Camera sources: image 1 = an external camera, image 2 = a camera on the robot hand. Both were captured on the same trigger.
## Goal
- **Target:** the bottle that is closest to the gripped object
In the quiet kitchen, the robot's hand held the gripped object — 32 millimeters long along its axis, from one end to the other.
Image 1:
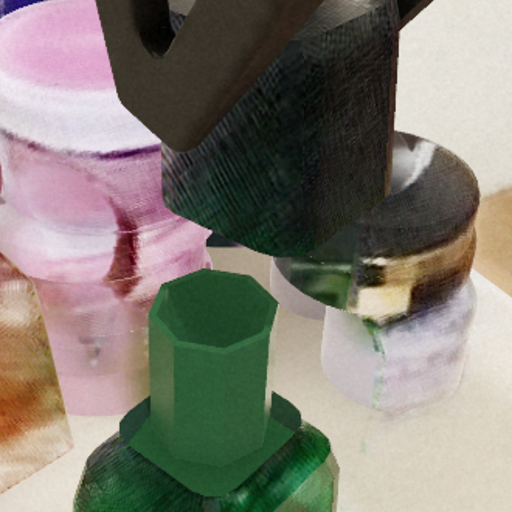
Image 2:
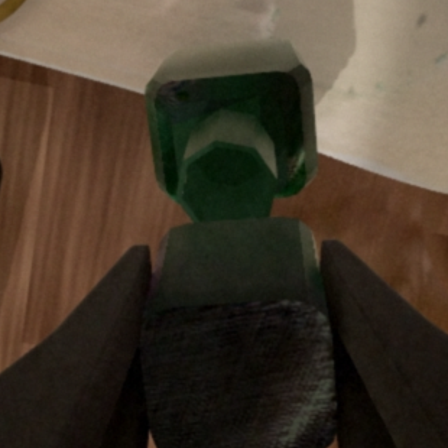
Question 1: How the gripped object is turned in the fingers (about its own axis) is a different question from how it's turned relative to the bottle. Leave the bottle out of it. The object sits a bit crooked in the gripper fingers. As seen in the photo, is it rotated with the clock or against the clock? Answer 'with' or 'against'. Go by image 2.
against

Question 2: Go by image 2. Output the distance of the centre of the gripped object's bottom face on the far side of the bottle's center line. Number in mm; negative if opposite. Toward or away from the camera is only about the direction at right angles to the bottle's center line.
9.7

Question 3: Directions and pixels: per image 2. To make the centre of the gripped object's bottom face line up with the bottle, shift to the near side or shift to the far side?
near side

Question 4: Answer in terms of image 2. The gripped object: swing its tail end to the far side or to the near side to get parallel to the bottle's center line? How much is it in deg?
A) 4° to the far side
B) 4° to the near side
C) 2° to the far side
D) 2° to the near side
A

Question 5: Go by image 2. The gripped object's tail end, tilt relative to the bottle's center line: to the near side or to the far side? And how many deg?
4° to the near side
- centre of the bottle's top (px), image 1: (214, 308)
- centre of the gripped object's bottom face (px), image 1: (277, 192)
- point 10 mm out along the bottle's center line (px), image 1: (215, 265)
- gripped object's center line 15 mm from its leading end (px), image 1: (278, 107)
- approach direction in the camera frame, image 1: [-0.05, 0.80, 0.60]
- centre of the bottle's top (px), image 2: (226, 189)
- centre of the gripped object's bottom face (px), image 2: (240, 290)
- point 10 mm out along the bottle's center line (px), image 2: (224, 205)
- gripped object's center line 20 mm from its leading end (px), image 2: (239, 343)
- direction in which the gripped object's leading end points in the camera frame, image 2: [0.06, -0.20, 0.98]
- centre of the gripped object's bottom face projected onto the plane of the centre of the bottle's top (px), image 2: (242, 229)
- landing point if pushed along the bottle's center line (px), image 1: (267, 326)

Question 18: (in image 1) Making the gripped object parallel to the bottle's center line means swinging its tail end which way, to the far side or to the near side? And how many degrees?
3° to the near side

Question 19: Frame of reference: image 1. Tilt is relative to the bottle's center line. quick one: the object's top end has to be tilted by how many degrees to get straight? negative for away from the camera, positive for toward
+3°
